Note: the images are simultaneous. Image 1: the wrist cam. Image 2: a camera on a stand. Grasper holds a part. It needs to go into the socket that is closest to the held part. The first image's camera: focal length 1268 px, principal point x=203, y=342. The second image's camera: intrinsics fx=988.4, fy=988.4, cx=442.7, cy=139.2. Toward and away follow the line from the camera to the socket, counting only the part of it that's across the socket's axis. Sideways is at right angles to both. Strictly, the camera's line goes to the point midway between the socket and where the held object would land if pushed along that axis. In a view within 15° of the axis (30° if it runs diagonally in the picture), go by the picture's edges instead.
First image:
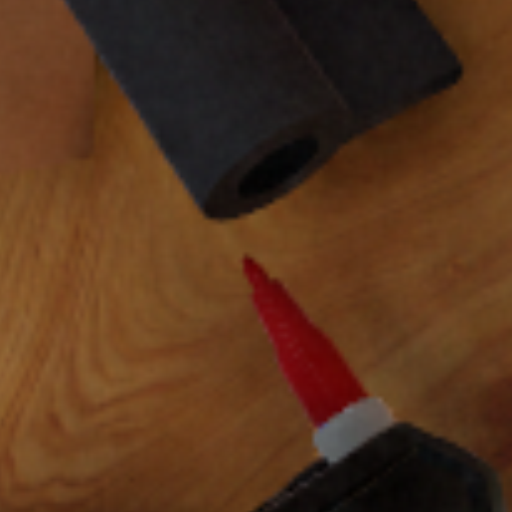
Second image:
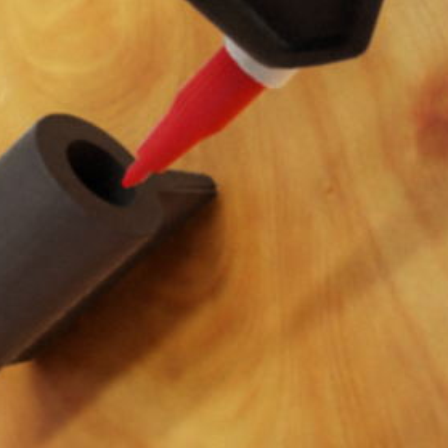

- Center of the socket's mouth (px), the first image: x=278, y=167
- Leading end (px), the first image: x=245, y=257
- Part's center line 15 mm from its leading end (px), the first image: x=306, y=355
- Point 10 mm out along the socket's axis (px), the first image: x=322, y=232
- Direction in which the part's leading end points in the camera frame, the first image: [-0.50, -0.82, 0.27]
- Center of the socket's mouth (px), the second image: x=102, y=173
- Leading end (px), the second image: x=124, y=185
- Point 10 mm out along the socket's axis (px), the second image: x=151, y=127
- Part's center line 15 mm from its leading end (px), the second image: x=202, y=108
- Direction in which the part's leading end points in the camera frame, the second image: [-0.72, 0.65, 0.22]
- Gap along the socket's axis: 6.1 mm
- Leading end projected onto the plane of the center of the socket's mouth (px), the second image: x=93, y=214
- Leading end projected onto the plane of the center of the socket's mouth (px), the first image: x=219, y=219
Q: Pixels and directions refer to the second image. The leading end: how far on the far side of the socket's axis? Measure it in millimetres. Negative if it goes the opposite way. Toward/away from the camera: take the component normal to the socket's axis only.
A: -9.9
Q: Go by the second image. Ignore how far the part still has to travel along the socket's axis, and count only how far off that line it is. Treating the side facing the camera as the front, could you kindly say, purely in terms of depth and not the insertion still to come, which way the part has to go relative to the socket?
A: Toward the back
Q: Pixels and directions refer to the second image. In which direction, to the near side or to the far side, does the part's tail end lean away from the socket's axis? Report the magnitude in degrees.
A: 1 degree to the near side
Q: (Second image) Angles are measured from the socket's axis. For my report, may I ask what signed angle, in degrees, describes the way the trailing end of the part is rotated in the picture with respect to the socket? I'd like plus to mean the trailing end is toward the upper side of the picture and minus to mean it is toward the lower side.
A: +2°
